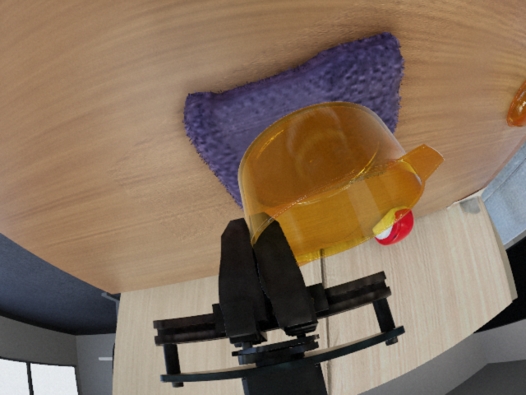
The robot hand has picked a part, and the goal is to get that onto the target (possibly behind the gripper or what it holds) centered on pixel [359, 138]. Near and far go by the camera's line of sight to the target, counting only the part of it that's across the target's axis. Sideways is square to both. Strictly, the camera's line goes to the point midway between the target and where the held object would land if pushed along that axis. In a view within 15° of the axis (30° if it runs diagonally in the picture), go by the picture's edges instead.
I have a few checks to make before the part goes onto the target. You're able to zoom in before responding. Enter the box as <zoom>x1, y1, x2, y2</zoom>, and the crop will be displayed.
<zoom>140, 20, 400, 280</zoom>
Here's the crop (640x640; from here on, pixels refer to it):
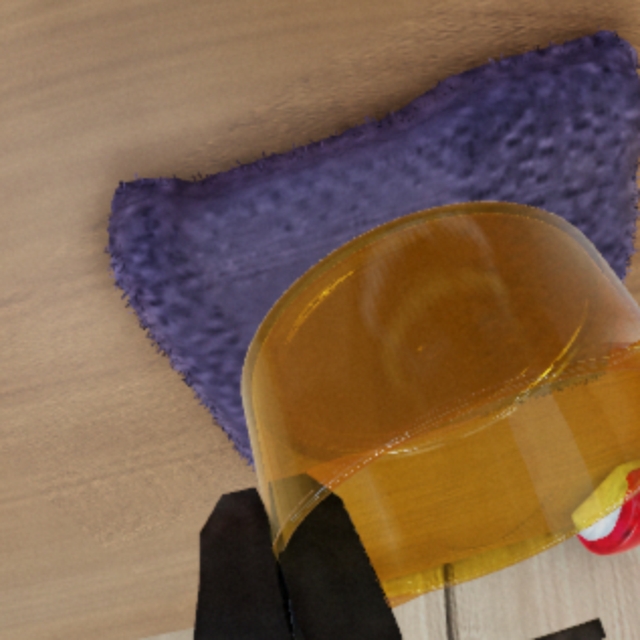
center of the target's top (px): [540, 293]
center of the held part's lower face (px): [428, 348]
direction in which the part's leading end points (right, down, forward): [-0.24, -0.83, 0.51]
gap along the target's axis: 3 mm
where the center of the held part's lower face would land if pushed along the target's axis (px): [423, 337]

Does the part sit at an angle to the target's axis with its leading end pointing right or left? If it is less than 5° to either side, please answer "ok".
ok

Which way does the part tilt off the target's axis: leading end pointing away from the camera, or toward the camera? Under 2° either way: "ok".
ok
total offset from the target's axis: 28 mm
